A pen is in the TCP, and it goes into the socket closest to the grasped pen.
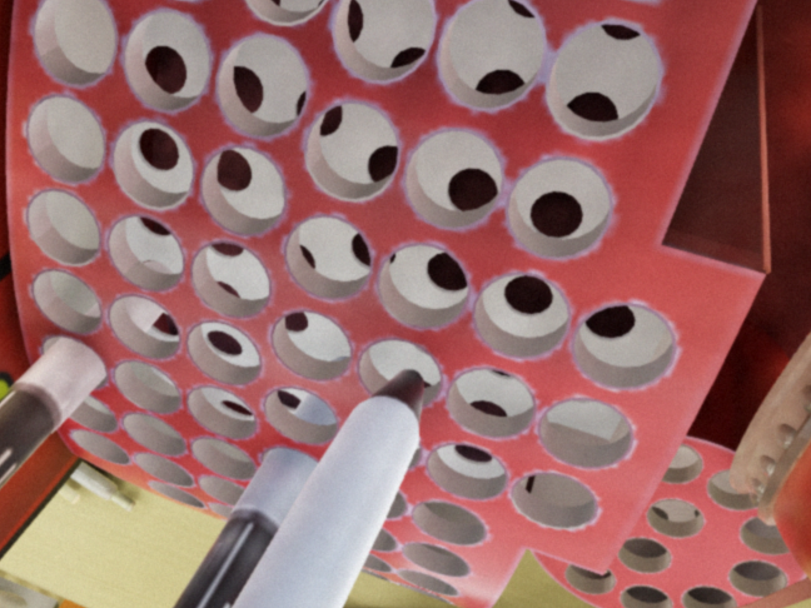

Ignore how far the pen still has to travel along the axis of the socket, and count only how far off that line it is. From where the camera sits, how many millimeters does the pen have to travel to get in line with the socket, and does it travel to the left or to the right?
2.1 mm, to the left
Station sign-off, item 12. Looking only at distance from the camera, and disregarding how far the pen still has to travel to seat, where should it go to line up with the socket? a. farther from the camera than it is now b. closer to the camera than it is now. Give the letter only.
a
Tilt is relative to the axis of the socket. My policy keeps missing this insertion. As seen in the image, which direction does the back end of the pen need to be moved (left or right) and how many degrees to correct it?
Right, 3 degrees
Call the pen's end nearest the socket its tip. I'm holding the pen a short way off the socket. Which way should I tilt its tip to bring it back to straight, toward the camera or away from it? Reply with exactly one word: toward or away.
toward
